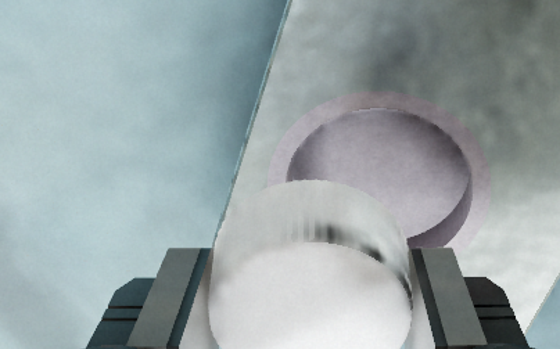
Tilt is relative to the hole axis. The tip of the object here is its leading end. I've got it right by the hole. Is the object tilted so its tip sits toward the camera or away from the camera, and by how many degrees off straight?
Tip toward the camera, 4.6°
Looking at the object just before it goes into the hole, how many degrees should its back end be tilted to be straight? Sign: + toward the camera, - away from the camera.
+4.6°
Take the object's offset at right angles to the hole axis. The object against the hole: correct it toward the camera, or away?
away
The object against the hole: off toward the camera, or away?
toward the camera
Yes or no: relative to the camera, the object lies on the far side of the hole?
No
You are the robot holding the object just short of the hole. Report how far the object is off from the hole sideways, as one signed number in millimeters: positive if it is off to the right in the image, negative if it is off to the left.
-11 mm
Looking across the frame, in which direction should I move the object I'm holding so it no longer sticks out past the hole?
To the right.
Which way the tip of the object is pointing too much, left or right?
It points too much to the left.
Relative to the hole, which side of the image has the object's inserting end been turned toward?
Left
